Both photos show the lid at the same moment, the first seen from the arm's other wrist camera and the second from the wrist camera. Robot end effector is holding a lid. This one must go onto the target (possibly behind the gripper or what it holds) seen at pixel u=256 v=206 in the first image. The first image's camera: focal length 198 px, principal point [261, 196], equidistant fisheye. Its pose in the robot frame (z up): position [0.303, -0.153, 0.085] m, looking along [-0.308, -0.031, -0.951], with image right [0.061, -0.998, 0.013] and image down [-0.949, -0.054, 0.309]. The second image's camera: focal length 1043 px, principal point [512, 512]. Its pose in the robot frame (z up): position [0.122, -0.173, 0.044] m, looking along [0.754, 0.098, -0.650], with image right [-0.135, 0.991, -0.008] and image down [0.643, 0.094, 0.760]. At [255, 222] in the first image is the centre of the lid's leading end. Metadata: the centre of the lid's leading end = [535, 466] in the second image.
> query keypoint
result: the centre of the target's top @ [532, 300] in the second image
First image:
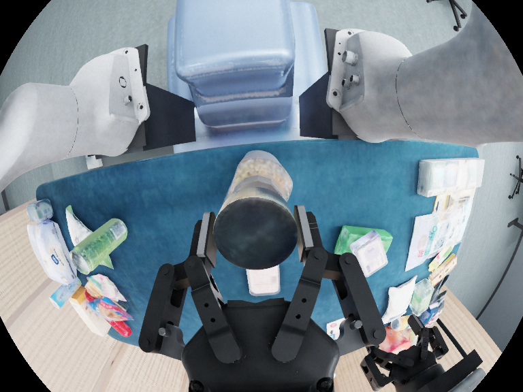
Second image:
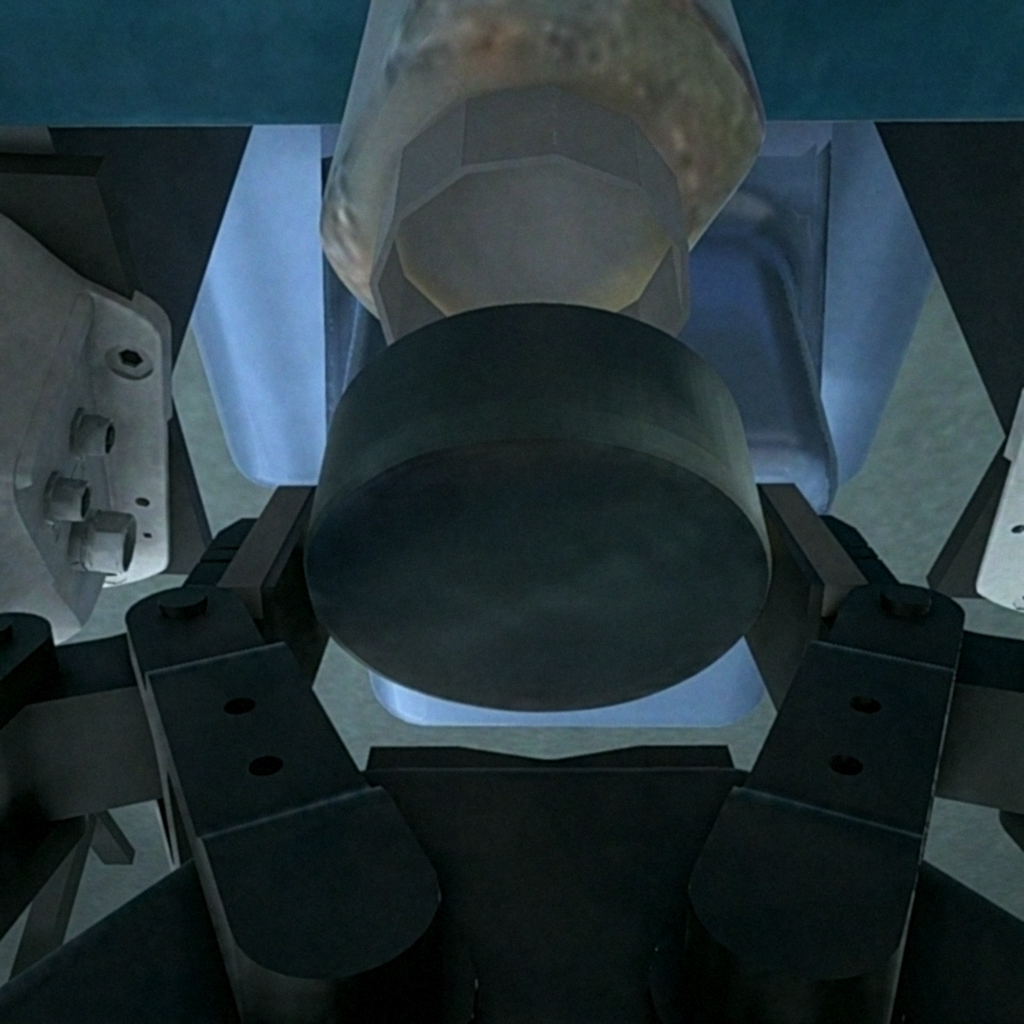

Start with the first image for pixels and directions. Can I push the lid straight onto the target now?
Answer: Yes. It's lined up and straight, so slide it straight on.
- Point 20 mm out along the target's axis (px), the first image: [256, 214]
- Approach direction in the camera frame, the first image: [-0.01, -0.31, 0.95]
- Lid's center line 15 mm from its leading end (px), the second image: [537, 545]
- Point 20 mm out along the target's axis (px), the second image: [532, 379]
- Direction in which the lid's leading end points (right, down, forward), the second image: [0.00, -0.76, 0.65]
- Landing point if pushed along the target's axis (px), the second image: [534, 302]
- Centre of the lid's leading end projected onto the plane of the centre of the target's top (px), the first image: [256, 206]
